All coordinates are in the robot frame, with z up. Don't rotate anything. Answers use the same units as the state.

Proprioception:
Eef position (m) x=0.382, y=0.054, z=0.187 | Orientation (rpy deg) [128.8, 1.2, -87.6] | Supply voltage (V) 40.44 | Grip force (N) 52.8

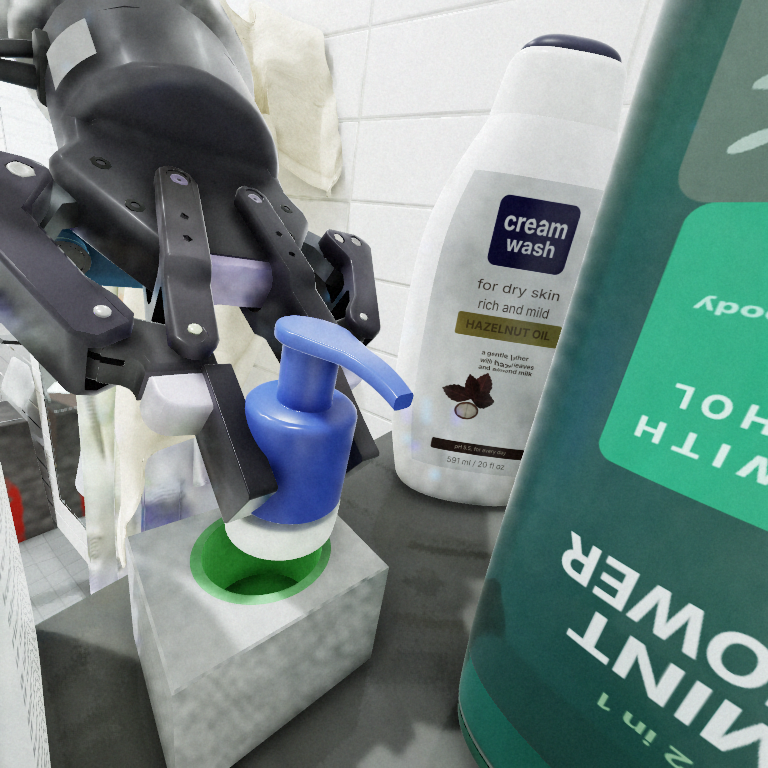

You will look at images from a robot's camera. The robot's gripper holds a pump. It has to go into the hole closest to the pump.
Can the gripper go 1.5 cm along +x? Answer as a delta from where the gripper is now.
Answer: x=0.015, y=0.000, z=0.000
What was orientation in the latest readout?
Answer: [128.8, 1.2, -87.6]
